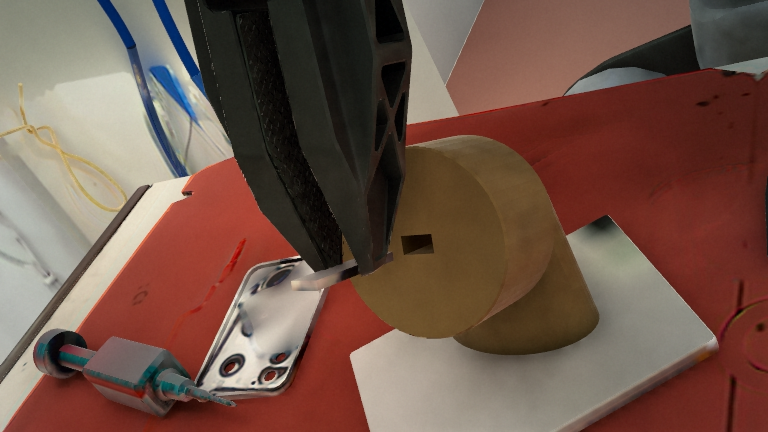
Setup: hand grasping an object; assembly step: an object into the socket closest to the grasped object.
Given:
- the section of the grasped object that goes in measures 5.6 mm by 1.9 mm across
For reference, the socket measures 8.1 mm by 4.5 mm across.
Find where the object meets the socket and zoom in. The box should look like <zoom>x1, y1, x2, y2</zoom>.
<zoom>230, 150, 430, 350</zoom>
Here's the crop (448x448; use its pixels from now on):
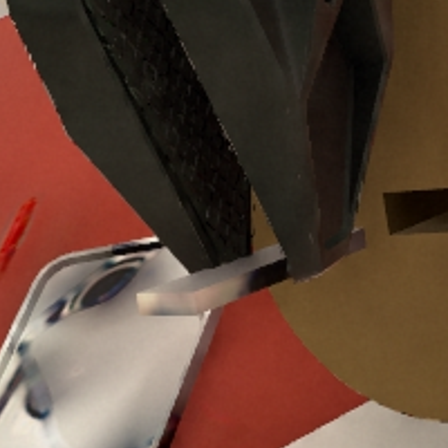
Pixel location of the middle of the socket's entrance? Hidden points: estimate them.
[419, 212]
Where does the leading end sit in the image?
[347, 235]
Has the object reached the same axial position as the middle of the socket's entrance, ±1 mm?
no
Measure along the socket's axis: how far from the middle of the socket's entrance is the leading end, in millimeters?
13.7 mm
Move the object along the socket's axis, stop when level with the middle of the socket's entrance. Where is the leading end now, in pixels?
[421, 206]
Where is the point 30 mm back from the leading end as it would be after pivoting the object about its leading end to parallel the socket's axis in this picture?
[149, 313]
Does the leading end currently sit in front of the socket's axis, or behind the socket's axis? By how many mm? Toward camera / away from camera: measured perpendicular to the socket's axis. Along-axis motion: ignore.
in front, 0.4 mm
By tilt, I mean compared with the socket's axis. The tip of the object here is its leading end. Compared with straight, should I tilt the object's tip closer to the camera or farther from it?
Closer to the camera.
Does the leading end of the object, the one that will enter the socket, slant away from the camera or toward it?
away
